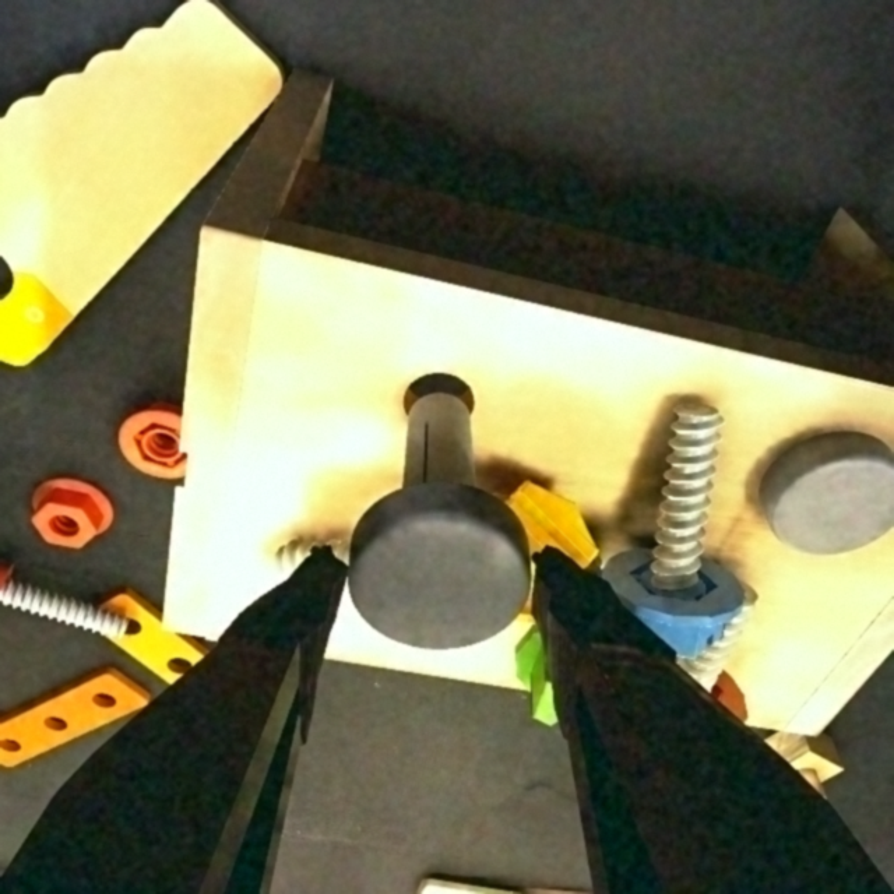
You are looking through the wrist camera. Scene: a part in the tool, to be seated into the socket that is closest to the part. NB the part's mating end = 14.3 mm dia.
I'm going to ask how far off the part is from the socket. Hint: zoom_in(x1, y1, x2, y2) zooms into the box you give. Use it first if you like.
zoom_in(220, 330, 520, 630)
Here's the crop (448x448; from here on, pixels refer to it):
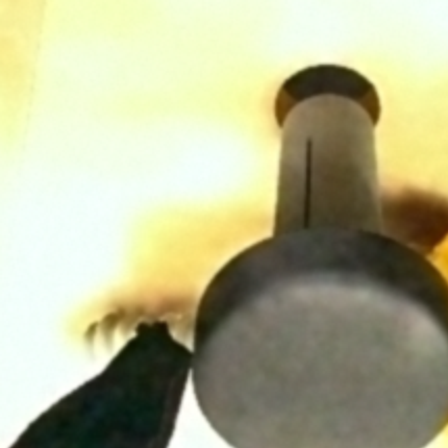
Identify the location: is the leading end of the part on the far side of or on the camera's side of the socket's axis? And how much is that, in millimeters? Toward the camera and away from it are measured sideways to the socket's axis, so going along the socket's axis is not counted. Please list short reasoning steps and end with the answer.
Leading end at (328, 132), socket at (327, 109)
Gap along the axis ≈ 3.4 mm
Pushed straight in, it lands at (328, 119)
Its miss has a component of 10.4 px away from the camera
Scale that way ≈ 5.36 px/mm
Offset = 10.4 / 5.36 = 1.9 mm
So: far side, 1.9 mm
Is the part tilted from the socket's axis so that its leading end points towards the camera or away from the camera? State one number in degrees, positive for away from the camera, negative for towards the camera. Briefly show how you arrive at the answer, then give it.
If it were straight, the part would be seen about 36° from end-on
It's seen about 33° from end-on
Its tail end leans 36 - 33 = 3° towards the camera, so its leading end points away from the camera
So: 3
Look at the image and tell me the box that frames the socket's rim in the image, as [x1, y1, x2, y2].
[274, 64, 380, 151]
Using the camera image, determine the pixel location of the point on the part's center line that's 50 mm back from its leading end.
(328, 358)
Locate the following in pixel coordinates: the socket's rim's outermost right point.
(380, 109)
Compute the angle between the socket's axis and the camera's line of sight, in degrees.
35 deg
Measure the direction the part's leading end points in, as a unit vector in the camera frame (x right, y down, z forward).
[-0.01, -0.57, 0.82]
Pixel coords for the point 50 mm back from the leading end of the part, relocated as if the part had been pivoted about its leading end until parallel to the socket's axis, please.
(329, 374)
